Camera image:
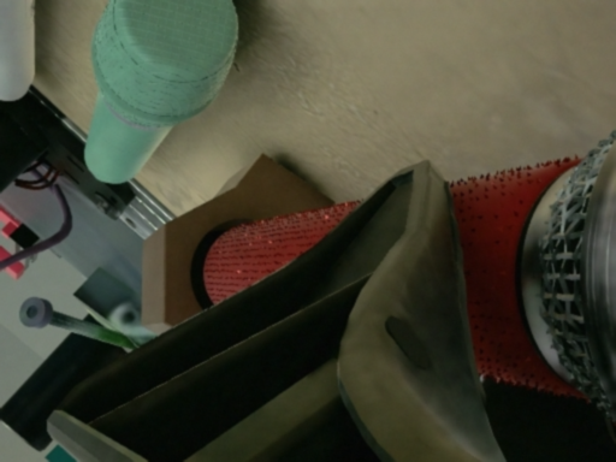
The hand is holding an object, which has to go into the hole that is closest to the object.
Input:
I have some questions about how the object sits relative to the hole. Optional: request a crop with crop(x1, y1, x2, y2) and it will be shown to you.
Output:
crop(140, 180, 330, 370)
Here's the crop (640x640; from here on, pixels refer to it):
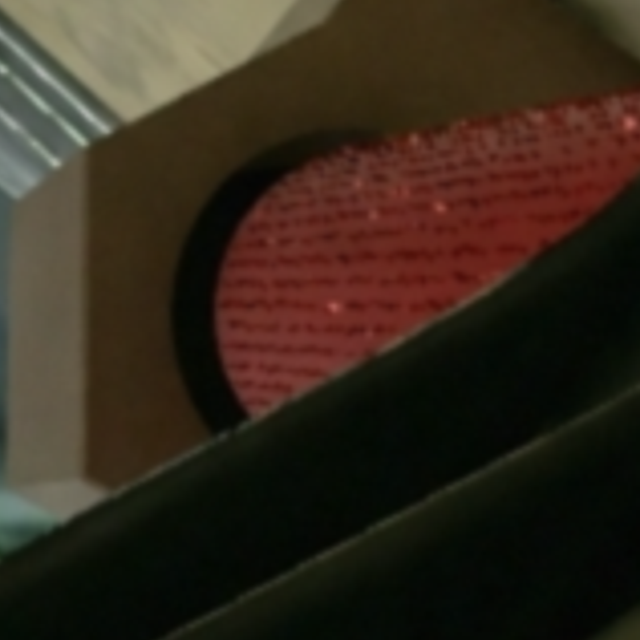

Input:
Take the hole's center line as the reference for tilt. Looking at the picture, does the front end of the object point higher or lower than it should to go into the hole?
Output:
higher

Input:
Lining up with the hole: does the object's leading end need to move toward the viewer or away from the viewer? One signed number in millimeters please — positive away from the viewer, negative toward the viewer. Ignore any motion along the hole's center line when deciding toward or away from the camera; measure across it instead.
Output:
-0.8
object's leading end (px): (370, 311)
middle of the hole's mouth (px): (359, 315)
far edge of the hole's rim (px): (528, 265)
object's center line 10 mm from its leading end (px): (397, 311)
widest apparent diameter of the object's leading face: 322 px
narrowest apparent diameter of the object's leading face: 305 px
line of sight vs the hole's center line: 18 degrees
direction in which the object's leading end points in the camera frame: [-0.38, 0.05, 0.92]
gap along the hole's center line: 2.3 mm
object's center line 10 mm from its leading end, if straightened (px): (397, 303)
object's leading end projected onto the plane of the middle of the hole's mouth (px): (364, 312)
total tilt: 5 degrees
